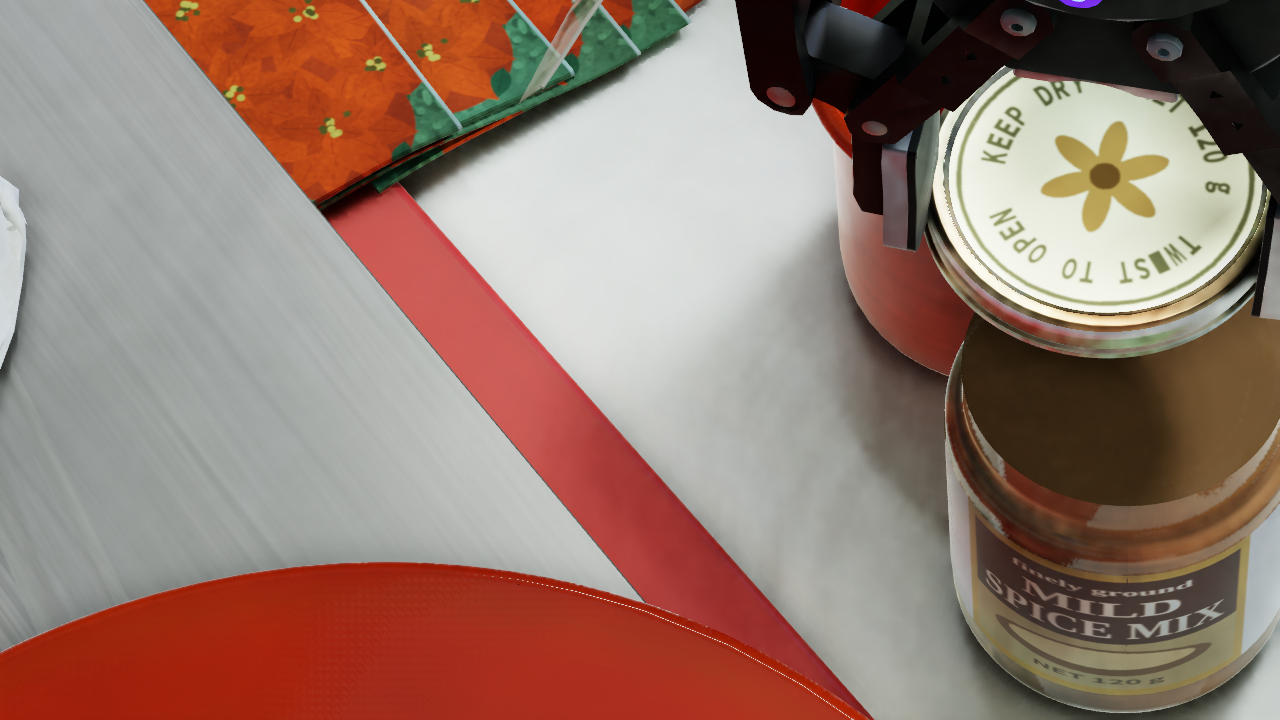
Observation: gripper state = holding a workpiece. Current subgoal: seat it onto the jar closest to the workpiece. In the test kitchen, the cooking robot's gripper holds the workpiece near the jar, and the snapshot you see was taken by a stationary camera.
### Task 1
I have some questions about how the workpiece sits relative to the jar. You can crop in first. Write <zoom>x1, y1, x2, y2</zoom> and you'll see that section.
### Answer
<zoom>590, 0, 1280, 690</zoom>
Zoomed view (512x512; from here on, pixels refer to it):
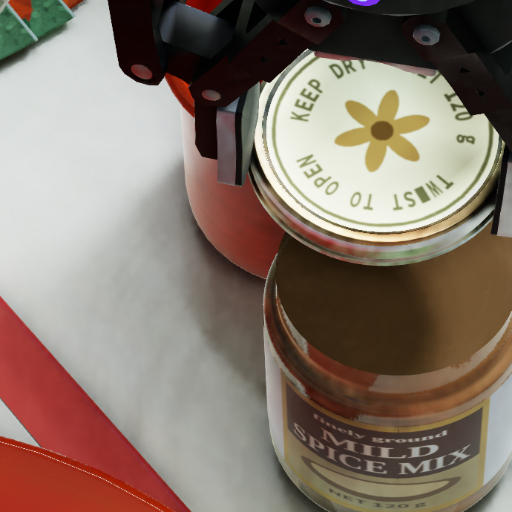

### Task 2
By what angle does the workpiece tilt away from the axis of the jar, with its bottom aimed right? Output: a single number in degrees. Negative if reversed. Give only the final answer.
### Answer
-1

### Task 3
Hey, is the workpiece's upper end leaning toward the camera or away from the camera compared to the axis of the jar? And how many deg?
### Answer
4° toward

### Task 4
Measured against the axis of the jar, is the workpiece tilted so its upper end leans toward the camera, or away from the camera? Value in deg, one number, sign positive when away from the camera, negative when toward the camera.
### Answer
-4

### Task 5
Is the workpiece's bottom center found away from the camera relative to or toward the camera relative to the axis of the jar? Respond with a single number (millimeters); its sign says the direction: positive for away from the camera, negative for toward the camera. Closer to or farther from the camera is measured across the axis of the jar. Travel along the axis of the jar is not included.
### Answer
20.0

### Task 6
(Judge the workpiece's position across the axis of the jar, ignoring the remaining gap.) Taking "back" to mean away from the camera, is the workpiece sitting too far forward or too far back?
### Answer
too far back

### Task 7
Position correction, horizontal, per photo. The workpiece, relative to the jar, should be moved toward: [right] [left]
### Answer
Right

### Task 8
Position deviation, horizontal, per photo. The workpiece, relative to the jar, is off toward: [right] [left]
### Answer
Left

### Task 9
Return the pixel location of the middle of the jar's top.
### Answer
(397, 270)
